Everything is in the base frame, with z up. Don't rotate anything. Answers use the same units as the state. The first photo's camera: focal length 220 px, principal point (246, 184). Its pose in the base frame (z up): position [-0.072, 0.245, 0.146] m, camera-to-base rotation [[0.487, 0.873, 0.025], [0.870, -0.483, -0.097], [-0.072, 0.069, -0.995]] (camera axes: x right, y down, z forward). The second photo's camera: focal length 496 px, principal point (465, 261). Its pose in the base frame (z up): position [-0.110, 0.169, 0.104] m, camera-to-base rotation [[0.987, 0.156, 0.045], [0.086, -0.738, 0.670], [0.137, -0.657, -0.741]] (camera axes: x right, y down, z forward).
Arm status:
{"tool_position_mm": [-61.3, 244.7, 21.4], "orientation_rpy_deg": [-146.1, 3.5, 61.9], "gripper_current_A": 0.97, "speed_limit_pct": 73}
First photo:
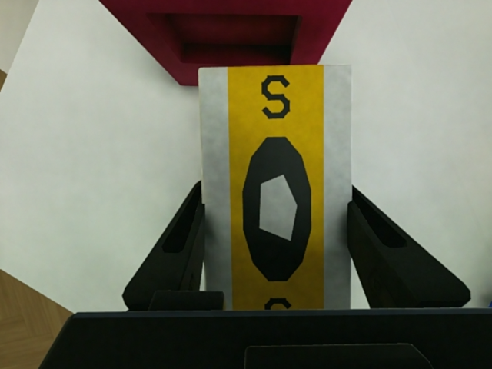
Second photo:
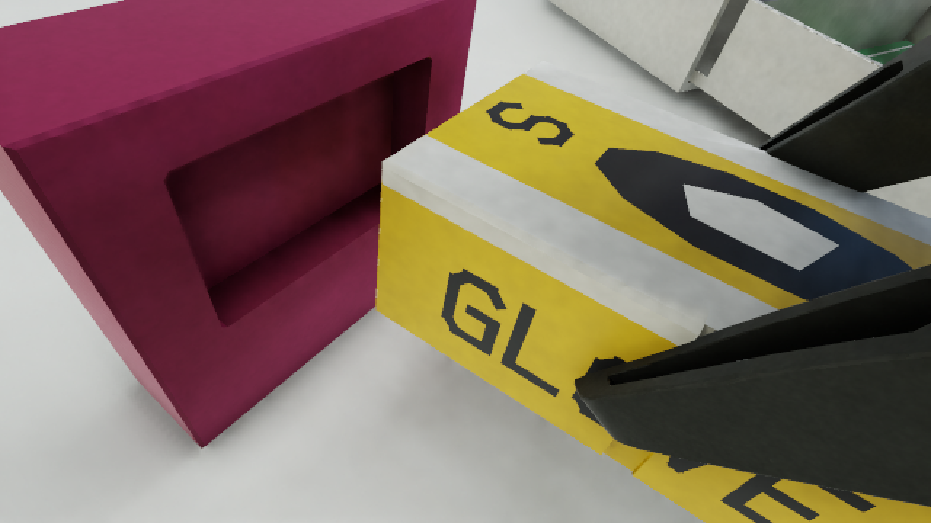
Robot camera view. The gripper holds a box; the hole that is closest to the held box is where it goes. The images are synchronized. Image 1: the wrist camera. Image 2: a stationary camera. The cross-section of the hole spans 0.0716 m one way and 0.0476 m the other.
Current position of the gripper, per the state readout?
[-61.3, 244.7, 21.4]
